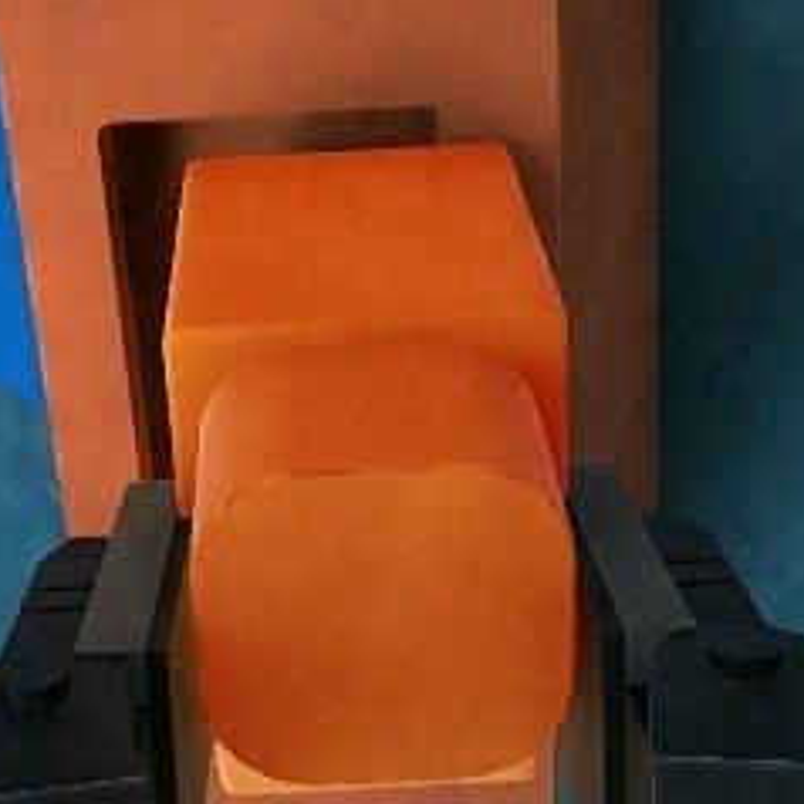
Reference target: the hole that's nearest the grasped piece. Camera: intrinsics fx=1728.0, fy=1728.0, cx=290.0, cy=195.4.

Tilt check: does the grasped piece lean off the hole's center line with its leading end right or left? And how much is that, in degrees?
1 degree left

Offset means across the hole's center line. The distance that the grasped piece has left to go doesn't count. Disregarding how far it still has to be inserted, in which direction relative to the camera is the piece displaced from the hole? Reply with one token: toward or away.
away

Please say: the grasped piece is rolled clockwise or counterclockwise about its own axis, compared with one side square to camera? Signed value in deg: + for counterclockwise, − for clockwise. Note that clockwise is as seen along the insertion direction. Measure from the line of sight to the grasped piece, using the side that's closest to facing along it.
-2

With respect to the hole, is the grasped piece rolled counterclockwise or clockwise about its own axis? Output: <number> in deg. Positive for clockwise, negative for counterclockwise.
1

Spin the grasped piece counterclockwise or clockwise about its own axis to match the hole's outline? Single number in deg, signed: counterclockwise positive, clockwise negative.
1

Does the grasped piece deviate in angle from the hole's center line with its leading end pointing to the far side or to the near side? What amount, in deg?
4 degrees to the far side

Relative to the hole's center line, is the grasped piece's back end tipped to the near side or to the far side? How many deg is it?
4 degrees to the near side

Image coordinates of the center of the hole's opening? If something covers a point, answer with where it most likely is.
[289, 393]

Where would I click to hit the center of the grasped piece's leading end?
[359, 430]

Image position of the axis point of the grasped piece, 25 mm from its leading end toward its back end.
[371, 565]

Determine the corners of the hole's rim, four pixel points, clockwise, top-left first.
[95, 124], [442, 104], [457, 625], [160, 639]

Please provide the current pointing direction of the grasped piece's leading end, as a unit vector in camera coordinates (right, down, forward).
[-0.01, -0.38, 0.93]

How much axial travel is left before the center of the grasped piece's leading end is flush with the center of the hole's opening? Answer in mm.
4 mm

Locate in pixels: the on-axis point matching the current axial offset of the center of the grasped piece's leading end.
[289, 416]

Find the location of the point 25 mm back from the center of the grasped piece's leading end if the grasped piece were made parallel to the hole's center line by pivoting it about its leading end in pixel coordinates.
[366, 582]

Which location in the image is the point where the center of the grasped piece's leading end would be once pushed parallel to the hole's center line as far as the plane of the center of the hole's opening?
[358, 407]
